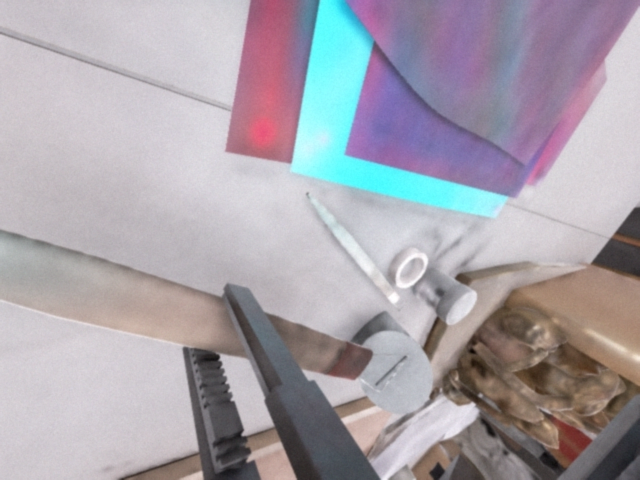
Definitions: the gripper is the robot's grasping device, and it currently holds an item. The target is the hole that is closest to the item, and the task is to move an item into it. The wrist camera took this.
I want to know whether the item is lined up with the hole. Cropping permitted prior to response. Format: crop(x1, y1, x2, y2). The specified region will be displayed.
crop(220, 100, 600, 480)
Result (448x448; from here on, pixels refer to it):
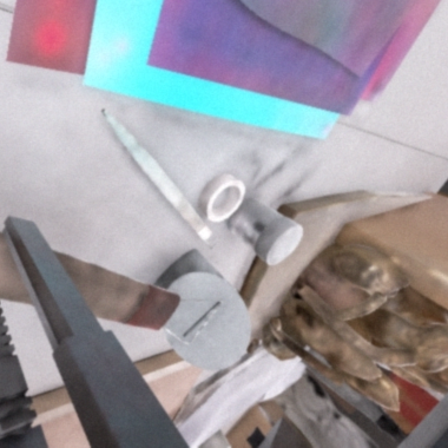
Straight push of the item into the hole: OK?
No. Tilt the item's tail end 25° to the right and 13° toward the bottom of the picture, pivoting on its leading end. Twist it 6° clockwise, as seen from its tail end. Move the item 3.4 mm to the left and 0.6 mm toward the top of the picture. Then slide it straight in.
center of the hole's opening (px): (203, 318)
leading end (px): (206, 322)
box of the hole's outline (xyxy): [183, 299, 222, 336]
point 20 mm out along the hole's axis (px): (201, 321)
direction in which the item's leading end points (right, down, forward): [0.70, 0.47, 0.54]
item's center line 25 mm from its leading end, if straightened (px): (203, 328)
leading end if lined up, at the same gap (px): (201, 321)
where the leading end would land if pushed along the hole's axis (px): (207, 319)
